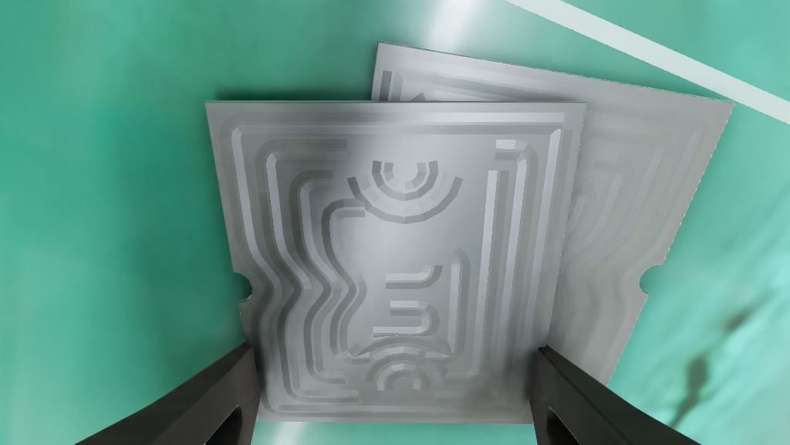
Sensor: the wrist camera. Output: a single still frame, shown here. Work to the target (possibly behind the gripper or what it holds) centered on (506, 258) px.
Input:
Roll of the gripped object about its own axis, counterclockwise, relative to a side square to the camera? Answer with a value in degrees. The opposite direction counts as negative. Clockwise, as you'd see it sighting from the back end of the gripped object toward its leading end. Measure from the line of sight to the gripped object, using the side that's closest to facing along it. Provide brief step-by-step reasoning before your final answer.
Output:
Across its leading end, its midline runs from [238, 283] to [553, 285]
Square to the camera, that would run from [237, 280] to [552, 288]
So it's rolled about 1° counterclockwise
Answer: 1
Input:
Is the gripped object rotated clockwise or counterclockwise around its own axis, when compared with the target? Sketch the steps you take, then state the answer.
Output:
Across its leading end, its midline runs from [238, 283] to [553, 285]
Matched to the target, that would run from [236, 261] to [547, 306]
So it's rolled about 9° counterclockwise
Answer: Counterclockwise
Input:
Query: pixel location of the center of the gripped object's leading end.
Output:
[395, 284]
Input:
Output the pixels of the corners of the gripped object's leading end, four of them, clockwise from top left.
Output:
[207, 100], [583, 100], [531, 418], [260, 415]
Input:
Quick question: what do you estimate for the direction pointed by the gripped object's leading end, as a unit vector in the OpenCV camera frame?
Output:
[0.01, -0.42, 0.91]
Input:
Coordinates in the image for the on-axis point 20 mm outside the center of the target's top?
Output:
[530, 311]
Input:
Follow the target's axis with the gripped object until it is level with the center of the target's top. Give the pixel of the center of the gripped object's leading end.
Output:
[395, 278]
